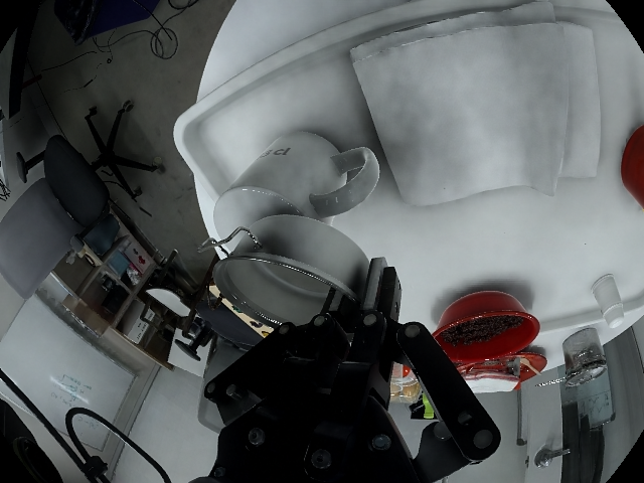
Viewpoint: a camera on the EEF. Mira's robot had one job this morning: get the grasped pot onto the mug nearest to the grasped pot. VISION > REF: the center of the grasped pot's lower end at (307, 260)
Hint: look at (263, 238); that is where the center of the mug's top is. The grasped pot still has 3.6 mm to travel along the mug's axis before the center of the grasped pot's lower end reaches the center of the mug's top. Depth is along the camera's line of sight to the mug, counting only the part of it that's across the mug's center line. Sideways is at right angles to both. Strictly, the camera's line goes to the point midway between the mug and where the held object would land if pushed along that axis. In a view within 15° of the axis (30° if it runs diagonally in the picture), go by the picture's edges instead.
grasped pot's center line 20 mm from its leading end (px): (297, 285)
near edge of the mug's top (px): (278, 196)
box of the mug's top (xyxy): [212, 188, 320, 276]
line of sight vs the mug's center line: 52°
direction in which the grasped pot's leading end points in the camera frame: [0.27, -0.74, 0.62]
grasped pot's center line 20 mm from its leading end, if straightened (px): (298, 283)
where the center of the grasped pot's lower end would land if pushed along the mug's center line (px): (308, 256)
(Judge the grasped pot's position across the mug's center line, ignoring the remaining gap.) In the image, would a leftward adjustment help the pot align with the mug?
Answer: Yes
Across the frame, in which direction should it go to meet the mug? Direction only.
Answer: left
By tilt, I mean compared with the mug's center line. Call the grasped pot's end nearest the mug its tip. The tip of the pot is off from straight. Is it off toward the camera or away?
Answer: toward
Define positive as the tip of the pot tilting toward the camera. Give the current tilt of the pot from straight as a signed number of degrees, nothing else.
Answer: 5
